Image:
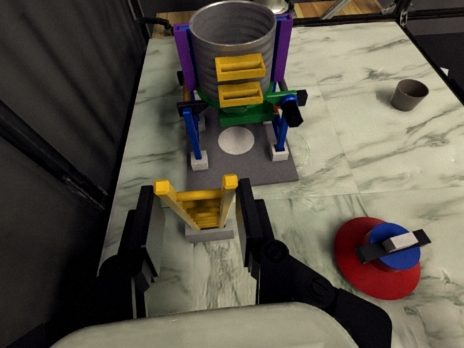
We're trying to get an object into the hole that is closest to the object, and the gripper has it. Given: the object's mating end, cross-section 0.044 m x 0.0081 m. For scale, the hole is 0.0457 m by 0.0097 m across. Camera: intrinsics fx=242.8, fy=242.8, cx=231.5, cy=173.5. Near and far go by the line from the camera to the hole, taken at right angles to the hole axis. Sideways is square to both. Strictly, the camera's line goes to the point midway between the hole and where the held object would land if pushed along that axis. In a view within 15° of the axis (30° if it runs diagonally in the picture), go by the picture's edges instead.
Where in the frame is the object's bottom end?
(209, 227)

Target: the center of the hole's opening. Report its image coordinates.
(210, 226)

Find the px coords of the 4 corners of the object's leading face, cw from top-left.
(194, 225), (223, 223), (223, 228), (195, 231)

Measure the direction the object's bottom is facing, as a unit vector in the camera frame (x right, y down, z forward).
[-0.06, 0.30, 0.95]

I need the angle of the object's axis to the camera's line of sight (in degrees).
5

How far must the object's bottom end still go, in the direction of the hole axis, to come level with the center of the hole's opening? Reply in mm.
Unclear from this far: about 0 to 33 mm. A closer look would help.

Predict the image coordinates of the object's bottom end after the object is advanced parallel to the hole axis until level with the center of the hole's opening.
(209, 228)

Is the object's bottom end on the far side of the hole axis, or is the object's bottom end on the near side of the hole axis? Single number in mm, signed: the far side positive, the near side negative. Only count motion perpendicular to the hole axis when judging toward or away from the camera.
-2

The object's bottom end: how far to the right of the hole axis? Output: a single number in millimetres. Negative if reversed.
-3

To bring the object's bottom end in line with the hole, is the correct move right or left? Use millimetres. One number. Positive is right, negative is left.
3

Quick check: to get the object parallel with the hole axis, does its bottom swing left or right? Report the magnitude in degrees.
0°

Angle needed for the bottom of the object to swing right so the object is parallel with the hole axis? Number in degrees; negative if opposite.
0

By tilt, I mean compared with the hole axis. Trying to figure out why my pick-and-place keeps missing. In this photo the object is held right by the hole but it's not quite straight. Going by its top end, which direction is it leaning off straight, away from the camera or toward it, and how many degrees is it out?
Toward the camera, 16°

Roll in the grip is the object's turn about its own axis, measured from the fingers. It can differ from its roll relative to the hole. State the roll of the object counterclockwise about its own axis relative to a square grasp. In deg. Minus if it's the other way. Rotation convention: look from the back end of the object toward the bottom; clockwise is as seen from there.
0
